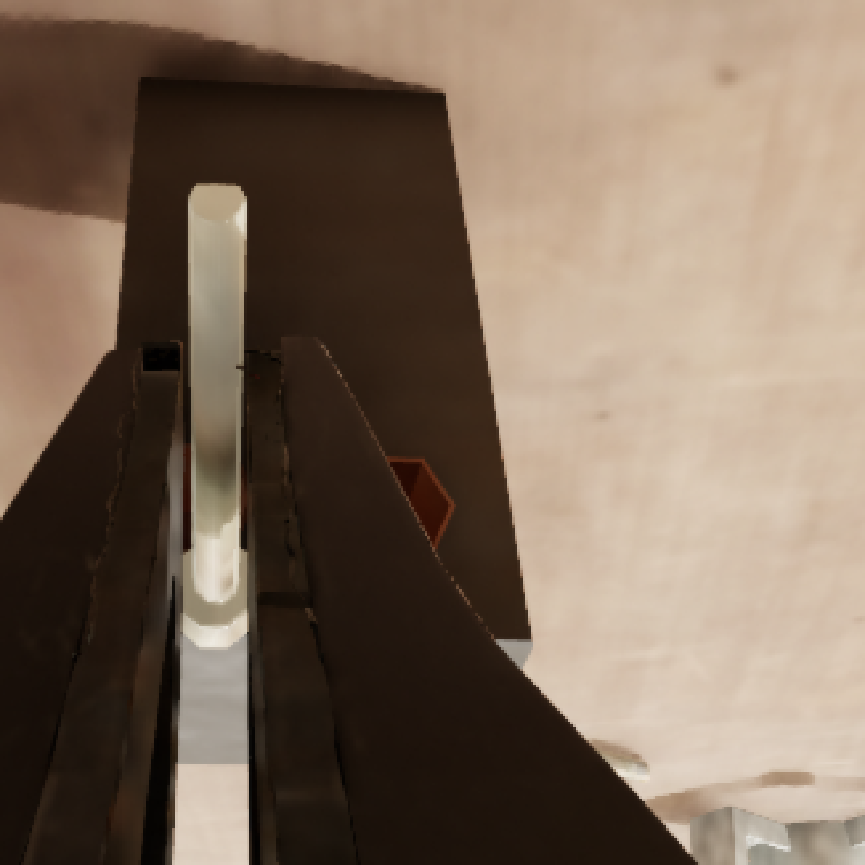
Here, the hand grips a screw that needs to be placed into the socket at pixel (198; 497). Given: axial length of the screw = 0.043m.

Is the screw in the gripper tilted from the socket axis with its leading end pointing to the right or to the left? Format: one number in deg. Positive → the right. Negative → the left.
5
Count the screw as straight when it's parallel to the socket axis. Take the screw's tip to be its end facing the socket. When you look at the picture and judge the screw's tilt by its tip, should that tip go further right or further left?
The tip should go further left.
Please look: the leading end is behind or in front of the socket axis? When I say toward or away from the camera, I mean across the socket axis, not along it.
In front
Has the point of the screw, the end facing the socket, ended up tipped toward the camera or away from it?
Toward the camera
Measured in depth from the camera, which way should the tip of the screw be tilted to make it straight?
Away from the camera
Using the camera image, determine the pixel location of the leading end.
(215, 605)
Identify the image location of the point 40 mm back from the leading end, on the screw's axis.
(219, 235)
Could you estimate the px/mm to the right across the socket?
12.2
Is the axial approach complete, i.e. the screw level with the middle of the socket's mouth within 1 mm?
Yes
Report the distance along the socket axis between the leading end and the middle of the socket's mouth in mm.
1 mm
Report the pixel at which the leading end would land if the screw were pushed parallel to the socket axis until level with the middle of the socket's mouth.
(214, 610)
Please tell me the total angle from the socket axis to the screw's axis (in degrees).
8°
